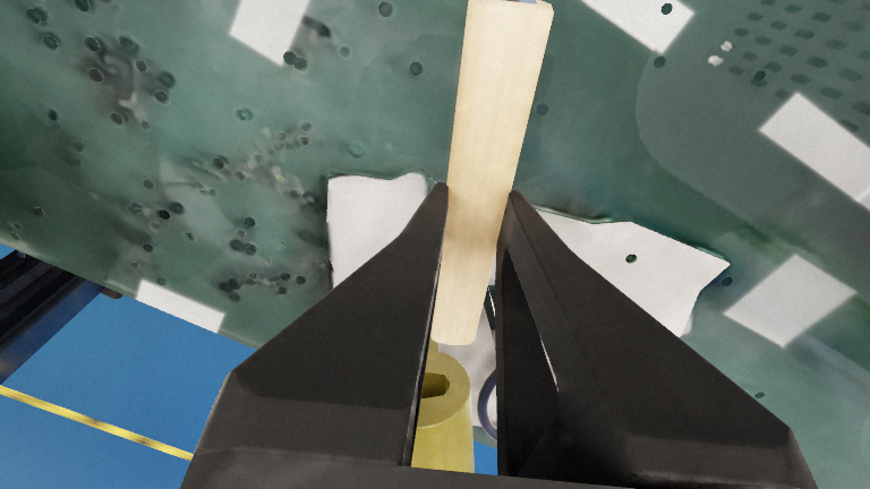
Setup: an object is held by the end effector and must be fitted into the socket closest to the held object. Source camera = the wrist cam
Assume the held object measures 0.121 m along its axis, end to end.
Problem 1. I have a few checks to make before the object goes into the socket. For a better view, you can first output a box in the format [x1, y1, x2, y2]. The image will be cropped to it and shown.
[310, 230, 560, 480]
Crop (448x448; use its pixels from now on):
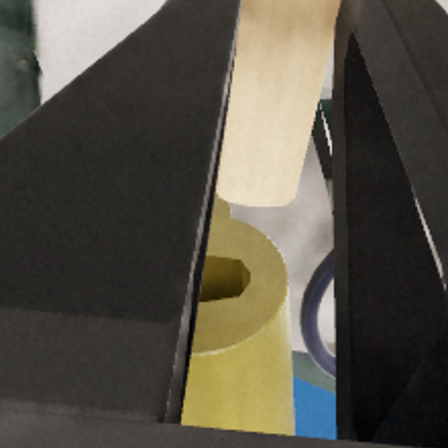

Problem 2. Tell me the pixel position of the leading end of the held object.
[253, 194]

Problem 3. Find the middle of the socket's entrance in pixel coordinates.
[199, 278]

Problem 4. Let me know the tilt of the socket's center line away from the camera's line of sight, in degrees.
42°

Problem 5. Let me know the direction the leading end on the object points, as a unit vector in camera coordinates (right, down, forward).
[-0.08, 0.72, 0.69]

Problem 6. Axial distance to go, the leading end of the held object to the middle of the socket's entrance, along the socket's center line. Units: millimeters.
24 mm

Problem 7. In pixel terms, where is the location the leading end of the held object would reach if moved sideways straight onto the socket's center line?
[188, 189]

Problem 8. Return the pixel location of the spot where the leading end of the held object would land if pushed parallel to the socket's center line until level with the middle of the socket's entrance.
[260, 283]

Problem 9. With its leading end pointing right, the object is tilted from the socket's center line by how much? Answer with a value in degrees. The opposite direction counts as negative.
-8

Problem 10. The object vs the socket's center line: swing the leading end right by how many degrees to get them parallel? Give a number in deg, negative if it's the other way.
8

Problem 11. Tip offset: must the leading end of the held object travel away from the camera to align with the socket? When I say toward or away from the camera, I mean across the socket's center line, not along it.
yes

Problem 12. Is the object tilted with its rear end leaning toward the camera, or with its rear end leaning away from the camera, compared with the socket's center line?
toward

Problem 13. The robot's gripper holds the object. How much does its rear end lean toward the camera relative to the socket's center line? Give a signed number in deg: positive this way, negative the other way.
13
